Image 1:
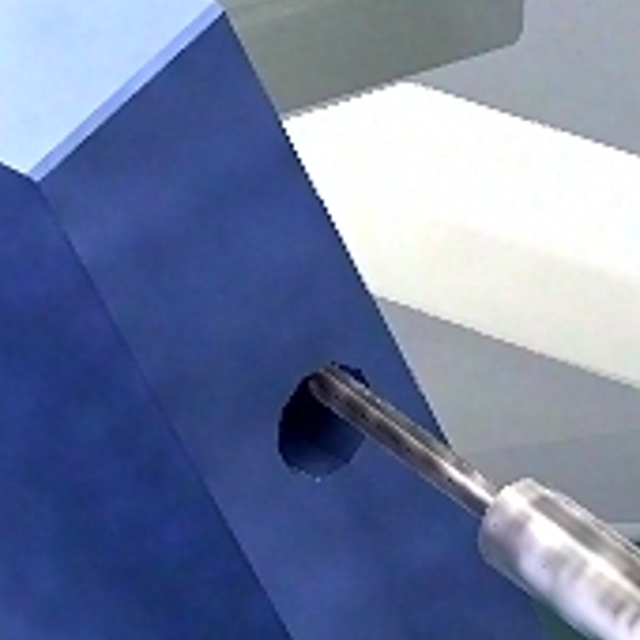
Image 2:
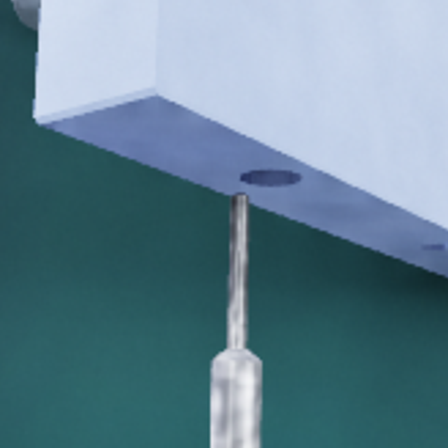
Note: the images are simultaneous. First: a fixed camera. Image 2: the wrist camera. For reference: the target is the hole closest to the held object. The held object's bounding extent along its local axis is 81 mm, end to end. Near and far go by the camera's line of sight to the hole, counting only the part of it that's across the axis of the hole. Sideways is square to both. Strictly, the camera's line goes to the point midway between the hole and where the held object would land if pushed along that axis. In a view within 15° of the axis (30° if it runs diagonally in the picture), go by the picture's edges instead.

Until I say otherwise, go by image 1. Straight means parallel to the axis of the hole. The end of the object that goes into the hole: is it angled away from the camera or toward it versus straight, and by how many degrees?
Toward the camera, 3.4°
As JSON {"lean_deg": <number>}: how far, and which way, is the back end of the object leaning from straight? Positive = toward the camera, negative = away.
{"lean_deg": -3.4}
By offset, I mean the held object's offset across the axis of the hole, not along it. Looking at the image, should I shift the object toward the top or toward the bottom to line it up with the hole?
Shift it toward the bottom of the image.
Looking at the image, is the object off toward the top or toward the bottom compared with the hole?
It's off toward the top of the image.
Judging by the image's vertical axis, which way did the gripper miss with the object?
Up
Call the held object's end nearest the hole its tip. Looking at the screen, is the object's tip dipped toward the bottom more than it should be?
No
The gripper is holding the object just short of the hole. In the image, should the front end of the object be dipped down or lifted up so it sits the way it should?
down
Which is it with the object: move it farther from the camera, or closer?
Move it farther from the camera, 5 mm.
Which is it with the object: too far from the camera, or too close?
Too close to the camera, 5 mm.
